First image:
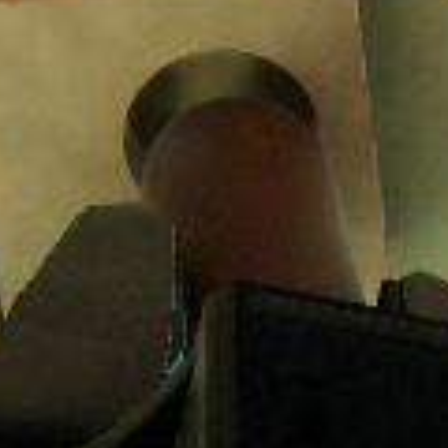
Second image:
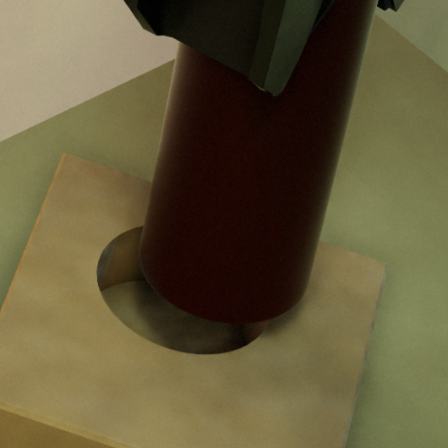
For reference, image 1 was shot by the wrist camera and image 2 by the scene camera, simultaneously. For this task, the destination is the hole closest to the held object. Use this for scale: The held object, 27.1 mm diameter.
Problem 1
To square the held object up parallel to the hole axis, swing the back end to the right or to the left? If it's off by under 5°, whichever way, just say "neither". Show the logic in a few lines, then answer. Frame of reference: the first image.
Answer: Leading end at [236, 184]
30 mm back along its center line: [245, 268]
If it were straight, that would be at [240, 292]
The difference has a component of 5.6 px to the right
At about 7.97 px/mm, that's 5.6 / 7.97 = 0.7 mm
Its back end leans asin(0.7 / 30) = 1° that way, so its leading end points to the left
=> neither
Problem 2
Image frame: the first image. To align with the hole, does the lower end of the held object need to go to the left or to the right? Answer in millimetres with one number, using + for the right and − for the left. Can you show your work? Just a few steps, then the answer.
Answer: Leading end at [236, 184], hole at [221, 140]
Gap along the axis ≈ 5.5 mm
Pushed straight in, it lands at [235, 167]
Its miss has a component of 13.4 px to the right
Scale that way ≈ 6.9 px/mm
Offset = 13.4 / 6.9 = 1.9 mm
=> -1.9
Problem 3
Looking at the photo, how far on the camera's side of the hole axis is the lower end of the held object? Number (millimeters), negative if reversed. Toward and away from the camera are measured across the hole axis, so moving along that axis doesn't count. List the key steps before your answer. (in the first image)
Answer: The first image: leading end at [236, 184], hole at [221, 140]
The second image: leading end at [223, 267], hole at [184, 287]
Let g be the gap along the axis, d the offset away from the first image's camera, and s the offset to the right in the first image
s ≈ 1.9 mm
In the first image it looks 6.4 mm out along the axis: 0.43 g + 0.9 d - 0.01 s = 6.4
In the second image it looks 5.0 mm out along the axis: 0.74 g - 0.07 d + 0.67 s = 5.0
Solving: g = 5.5 mm, d = 4.5 mm
=> -4.5
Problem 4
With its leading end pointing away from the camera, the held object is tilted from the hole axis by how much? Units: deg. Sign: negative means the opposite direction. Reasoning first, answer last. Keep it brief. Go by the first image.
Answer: Leading end at [236, 184]
30 mm back along its center line: [245, 268]
If it were straight, that would be at [240, 292]
The difference has a component of 22.9 px nearer to the camera
At about 6.94 px/mm, that's 22.9 / 6.94 = 3.3 mm
Its back end leans asin(3.3 / 30) = 6° that way, so its leading end points further from the camera
=> 6
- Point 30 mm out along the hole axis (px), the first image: [223, 240]
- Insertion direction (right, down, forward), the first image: [0.00, -0.40, 0.92]
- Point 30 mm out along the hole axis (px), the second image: [234, 149]
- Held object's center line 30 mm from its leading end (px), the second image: [256, 117]
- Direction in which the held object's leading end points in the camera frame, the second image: [-0.18, 0.75, 0.64]
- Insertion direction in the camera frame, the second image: [-0.28, 0.69, 0.66]
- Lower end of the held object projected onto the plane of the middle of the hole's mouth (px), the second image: [214, 291]
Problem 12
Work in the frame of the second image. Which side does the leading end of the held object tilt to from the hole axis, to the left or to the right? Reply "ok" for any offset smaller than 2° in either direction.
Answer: Right
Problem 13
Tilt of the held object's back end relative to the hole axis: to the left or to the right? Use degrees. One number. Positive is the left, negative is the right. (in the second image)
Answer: 6
